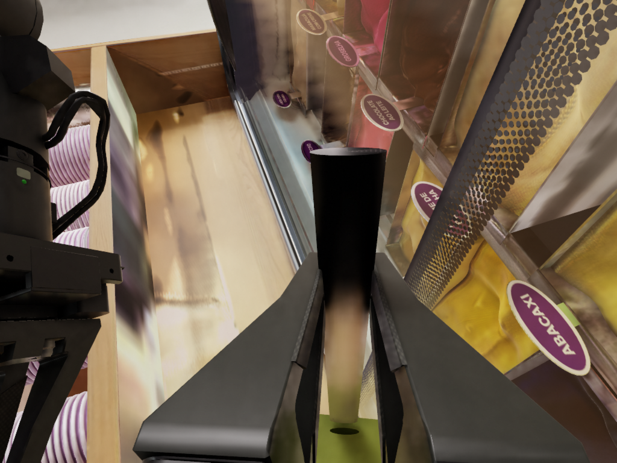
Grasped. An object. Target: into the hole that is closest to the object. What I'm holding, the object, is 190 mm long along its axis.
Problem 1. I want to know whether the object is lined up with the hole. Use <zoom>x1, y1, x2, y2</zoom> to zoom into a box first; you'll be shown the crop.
<zoom>280, 363, 380, 463</zoom>
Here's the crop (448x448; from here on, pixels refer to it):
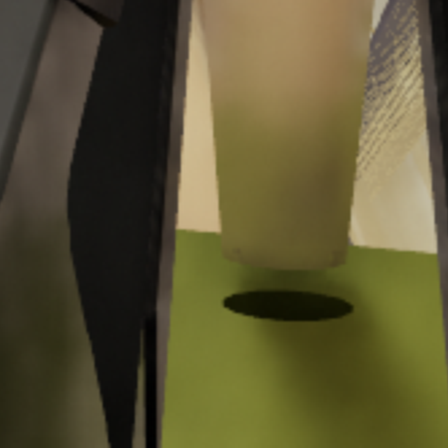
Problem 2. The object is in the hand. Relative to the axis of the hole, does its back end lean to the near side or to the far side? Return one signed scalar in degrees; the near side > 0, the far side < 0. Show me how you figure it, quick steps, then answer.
Leading end at (283, 257)
50 mm back along its center line: (286, 120)
If it were straight, that would be at (284, 82)
The difference has a component of 37.4 px to the near side
At about 8.82 px/mm, that's 37.4 / 8.82 = 4.2 mm
Its back end leans asin(4.2 / 50) = 5° that way, so its leading end points to the far side
Answer: 5
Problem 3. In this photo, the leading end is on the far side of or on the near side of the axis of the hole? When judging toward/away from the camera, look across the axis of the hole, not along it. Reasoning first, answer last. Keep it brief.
Leading end at (283, 257), hole at (287, 305)
Gap along the axis ≈ 4.0 mm
Pushed straight in, it lands at (283, 269)
Its miss has a component of 36.2 px to the far side
Scale that way ≈ 8.0 px/mm
Offset = 36.2 / 8.0 = 4.5 mm
Answer: far side
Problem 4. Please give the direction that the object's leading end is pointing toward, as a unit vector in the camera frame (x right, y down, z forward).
[0.07, 0.68, 0.73]
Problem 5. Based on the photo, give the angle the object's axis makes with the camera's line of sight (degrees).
16
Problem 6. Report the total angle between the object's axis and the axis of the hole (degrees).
5
